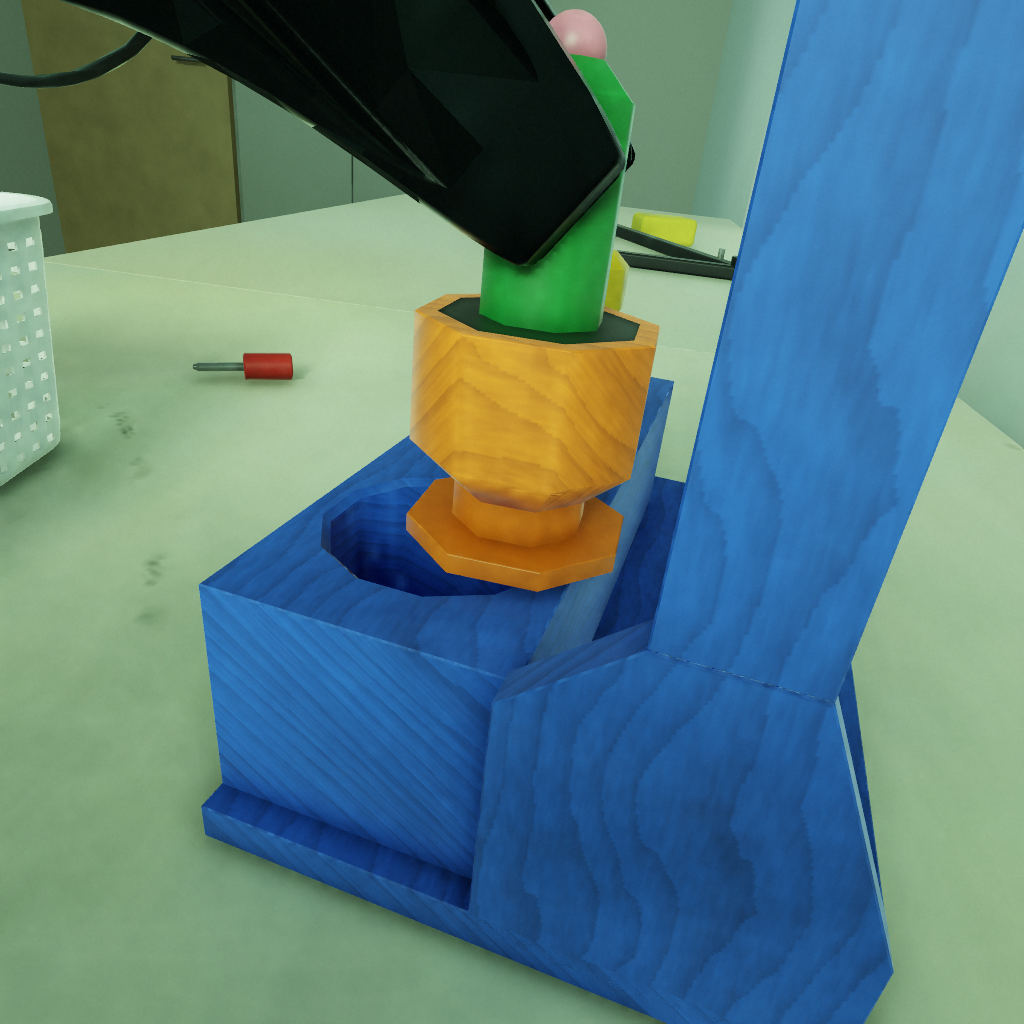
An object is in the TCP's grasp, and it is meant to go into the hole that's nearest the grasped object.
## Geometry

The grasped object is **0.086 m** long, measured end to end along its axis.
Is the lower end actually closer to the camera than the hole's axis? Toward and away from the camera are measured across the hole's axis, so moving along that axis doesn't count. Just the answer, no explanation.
Yes
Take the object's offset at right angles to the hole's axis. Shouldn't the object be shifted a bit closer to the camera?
No
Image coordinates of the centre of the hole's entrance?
x=443, y=528
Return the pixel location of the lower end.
x=516, y=531
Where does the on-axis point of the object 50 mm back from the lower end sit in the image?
x=547, y=269
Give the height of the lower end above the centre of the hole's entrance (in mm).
1.2 mm
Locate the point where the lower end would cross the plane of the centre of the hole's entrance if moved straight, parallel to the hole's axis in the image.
x=515, y=537
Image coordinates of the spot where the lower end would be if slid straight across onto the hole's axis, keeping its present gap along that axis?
x=444, y=523
